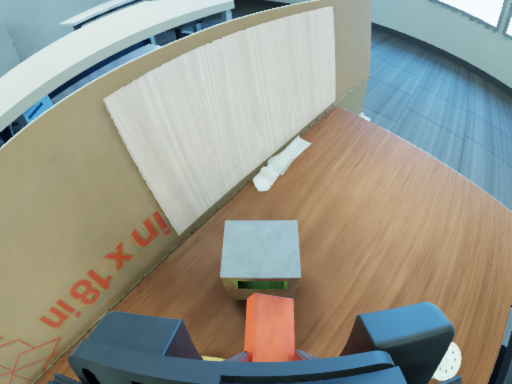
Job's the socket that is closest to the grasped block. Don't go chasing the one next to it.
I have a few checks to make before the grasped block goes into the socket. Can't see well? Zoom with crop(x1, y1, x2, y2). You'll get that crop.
crop(200, 254, 330, 384)
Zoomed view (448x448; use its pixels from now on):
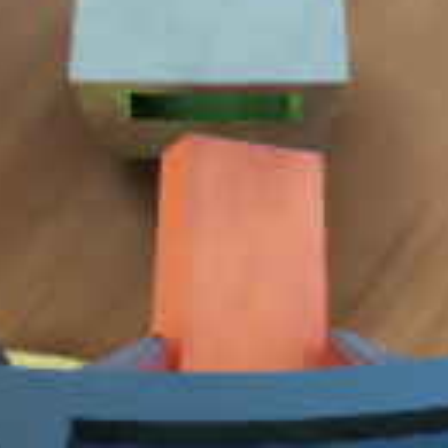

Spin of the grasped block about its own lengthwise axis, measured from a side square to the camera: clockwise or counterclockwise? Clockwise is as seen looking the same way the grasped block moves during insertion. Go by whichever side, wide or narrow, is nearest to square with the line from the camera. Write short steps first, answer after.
Across its leading end, its midline runs from [174, 142] to [305, 163]
Square to the camera, that would run from [168, 153] to [315, 153]
So it's rolled about 27° clockwise
So: Clockwise

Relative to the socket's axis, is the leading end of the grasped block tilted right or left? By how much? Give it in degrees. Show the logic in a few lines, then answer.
Leading end at [242, 154]
30 mm back along its center line: [240, 304]
If it were straight, that would be at [241, 306]
The difference has a component of 1.7 px left
At about 5.55 px/mm, that's 1.7 / 5.55 = 0.3 mm
Its tail end leans asin(0.3 / 30) = 1° that way, so its leading end points right
So: 1° right

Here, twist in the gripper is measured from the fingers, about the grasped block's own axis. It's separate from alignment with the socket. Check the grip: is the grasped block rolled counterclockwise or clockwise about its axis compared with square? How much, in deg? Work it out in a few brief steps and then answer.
Across its leading end, its midline runs from [174, 142] to [305, 163]
Square in the fingers, that would run from [169, 153] to [315, 152]
So it's rolled about 28° clockwise
So: 28° clockwise

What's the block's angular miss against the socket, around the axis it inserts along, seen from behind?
26 degrees clockwise

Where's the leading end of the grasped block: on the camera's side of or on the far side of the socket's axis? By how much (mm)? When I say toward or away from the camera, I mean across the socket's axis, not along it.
Can't tell exactly from this view: probably between 7.0 mm to the camera's side and 4.0 mm to the far side. A closer look or another angle would help.

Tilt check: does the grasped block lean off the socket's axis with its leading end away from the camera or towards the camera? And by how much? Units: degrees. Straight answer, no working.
5° away

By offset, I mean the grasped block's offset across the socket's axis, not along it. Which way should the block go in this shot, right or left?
It should go left.

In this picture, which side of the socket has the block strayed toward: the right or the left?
It has strayed toward the right.

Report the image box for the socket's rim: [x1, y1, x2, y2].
[120, 92, 297, 120]

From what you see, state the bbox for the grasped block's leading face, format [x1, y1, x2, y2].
[161, 131, 323, 172]

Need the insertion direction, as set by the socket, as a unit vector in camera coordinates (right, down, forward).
[0.02, -0.79, 0.61]

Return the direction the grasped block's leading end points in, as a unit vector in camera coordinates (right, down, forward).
[0.03, -0.73, 0.68]

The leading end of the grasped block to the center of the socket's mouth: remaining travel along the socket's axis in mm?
9.5 mm

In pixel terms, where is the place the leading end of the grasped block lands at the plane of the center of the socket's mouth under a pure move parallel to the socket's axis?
[242, 108]

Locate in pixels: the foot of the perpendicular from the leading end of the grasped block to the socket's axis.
[208, 154]
